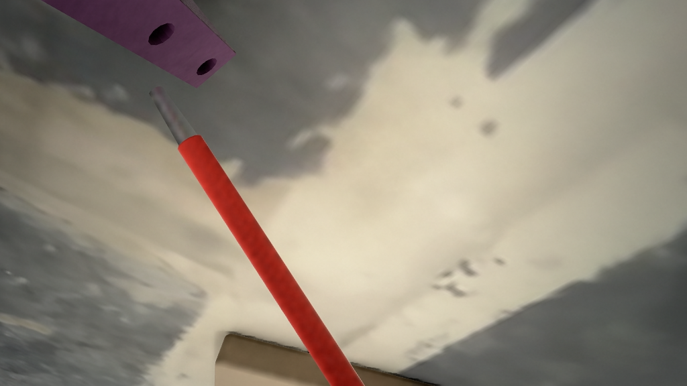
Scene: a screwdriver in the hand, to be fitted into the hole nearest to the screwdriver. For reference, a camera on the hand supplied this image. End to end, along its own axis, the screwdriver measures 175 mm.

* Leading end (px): (155, 90)
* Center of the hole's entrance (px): (161, 34)
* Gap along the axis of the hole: 12.1 mm

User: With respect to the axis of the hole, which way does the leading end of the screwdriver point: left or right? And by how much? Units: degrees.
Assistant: 6° right

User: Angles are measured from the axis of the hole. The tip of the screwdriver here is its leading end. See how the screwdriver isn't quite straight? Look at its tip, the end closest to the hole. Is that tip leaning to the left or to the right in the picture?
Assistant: Right

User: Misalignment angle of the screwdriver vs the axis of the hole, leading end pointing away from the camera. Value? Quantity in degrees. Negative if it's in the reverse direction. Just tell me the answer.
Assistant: +1

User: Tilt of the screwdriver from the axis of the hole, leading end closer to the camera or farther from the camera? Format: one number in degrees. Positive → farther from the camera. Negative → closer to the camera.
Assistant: +1

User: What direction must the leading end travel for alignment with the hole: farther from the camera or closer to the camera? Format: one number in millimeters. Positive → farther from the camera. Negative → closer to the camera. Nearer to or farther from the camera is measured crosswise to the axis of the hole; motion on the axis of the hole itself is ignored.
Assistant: +4.7

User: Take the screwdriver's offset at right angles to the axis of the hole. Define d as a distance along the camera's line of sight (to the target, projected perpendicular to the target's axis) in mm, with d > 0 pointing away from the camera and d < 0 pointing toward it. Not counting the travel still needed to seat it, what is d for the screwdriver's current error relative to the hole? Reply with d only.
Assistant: -4.7
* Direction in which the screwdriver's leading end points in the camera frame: [-0.56, -0.83, 0.09]

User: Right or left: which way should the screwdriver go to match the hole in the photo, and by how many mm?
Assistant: Right, 9.1 mm

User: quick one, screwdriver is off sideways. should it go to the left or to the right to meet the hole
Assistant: to the right
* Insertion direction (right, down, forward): [-0.63, -0.77, 0.05]
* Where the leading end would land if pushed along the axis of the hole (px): (122, 49)
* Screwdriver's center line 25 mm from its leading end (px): (215, 182)
